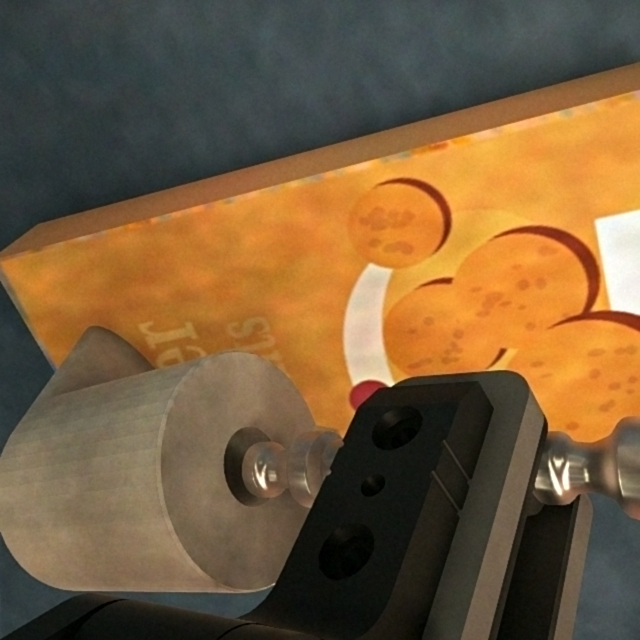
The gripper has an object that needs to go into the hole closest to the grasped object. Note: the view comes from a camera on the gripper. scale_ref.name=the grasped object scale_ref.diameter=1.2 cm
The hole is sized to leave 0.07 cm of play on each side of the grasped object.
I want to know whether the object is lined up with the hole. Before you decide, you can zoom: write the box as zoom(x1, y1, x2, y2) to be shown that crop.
zoom(160, 360, 330, 530)
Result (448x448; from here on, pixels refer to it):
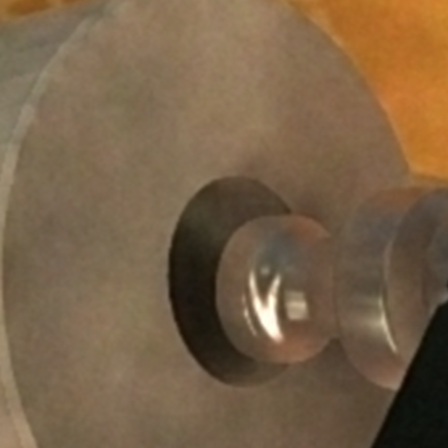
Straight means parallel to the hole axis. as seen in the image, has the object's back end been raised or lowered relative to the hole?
it's been lowered.
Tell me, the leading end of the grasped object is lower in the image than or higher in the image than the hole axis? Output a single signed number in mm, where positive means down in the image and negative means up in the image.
0.6
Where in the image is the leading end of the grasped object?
(252, 288)
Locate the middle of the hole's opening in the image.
(243, 280)
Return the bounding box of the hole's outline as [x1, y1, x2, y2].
[168, 175, 312, 386]
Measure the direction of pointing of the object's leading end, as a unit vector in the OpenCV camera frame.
[-0.78, 0.13, 0.61]
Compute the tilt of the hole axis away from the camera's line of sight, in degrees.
47
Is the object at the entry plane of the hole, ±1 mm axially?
yes
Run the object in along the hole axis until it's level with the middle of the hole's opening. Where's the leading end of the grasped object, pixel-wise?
(245, 289)
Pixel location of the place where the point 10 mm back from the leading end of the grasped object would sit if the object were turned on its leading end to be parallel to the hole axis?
(371, 273)
